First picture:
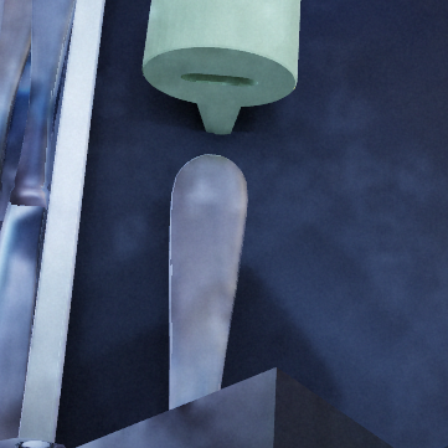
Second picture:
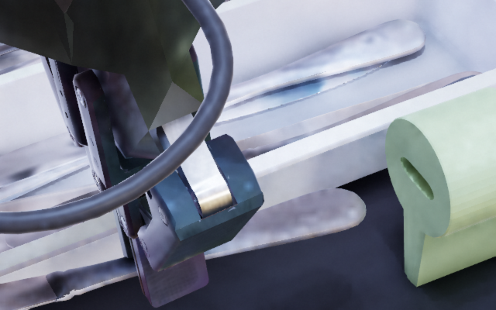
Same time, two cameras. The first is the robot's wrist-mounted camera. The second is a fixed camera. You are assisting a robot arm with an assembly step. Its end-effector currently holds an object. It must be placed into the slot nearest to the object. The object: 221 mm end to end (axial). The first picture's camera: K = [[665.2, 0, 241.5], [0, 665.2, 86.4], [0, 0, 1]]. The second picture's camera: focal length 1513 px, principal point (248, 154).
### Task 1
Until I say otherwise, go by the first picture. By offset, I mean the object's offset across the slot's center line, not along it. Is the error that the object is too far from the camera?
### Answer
Yes
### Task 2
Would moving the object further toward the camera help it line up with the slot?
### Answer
Yes
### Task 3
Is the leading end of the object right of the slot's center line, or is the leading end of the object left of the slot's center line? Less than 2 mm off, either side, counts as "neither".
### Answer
neither
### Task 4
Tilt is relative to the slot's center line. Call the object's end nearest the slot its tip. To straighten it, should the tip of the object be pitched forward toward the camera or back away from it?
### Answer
The tip should be pitched forward toward the camera.
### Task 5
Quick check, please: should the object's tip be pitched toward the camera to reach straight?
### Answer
Yes
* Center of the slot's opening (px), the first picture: (219, 80)
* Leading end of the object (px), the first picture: (213, 155)
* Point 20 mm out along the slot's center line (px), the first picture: (213, 144)
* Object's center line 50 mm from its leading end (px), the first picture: (198, 339)
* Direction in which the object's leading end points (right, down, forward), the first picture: [0.05, -0.88, 0.47]
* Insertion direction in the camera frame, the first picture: [0.07, -0.92, 0.37]
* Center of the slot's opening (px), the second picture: (416, 178)
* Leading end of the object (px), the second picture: (362, 201)
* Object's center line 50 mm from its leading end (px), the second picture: (237, 236)
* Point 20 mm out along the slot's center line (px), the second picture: (368, 195)
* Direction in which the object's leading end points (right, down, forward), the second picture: [0.89, -0.23, 0.40]
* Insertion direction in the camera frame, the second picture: [0.89, -0.31, 0.33]
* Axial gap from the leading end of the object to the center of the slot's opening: 22.8 mm
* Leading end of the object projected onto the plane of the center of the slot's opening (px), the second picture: (416, 181)
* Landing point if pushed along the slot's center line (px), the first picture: (219, 82)
